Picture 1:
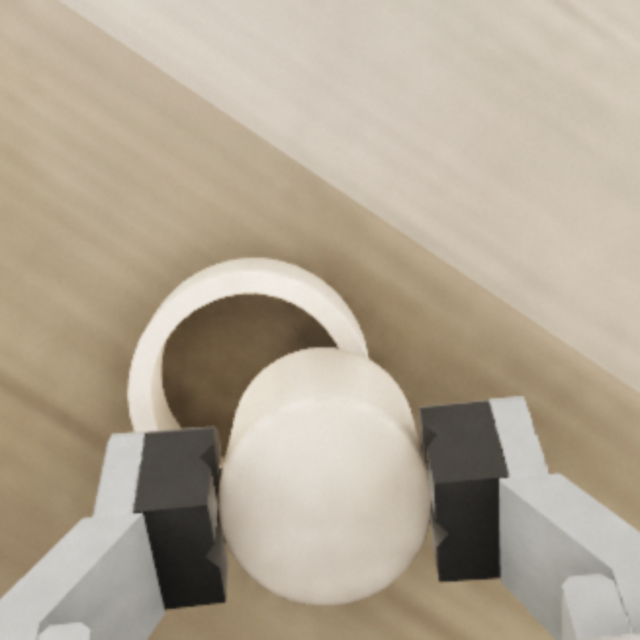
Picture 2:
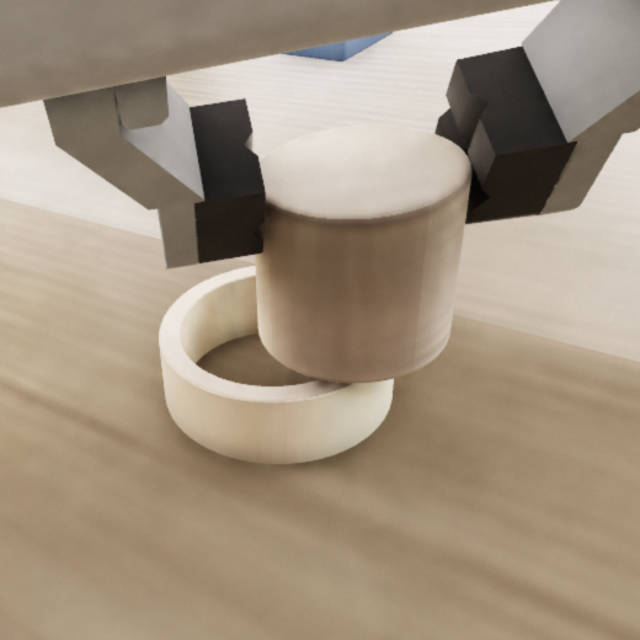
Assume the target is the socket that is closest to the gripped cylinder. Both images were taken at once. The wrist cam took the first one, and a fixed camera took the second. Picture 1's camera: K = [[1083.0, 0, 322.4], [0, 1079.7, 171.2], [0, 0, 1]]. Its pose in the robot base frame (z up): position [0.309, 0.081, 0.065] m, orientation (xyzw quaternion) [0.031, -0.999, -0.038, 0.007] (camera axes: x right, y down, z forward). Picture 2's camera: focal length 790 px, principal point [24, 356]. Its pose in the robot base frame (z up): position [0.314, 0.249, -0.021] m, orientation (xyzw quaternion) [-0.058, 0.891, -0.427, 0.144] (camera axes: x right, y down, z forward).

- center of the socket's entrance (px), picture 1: [250, 393]
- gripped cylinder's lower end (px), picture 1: [323, 434]
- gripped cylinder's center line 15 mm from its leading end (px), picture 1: [324, 467]
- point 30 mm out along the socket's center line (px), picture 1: [238, 455]
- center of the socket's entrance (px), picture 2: [272, 325]
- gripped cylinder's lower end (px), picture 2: [350, 327]
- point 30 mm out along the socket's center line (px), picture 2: [268, 170]
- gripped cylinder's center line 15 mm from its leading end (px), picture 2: [353, 250]
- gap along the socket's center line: 3.0 mm
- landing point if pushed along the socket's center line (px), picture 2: [349, 341]
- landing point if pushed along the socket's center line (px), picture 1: [323, 428]

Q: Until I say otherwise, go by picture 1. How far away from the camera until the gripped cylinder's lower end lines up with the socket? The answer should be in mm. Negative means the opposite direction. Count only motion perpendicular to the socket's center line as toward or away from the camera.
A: -5.1

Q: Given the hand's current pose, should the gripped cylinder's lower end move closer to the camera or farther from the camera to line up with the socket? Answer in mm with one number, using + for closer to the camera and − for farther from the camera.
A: +5.1

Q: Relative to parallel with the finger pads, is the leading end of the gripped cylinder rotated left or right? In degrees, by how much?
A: 0°
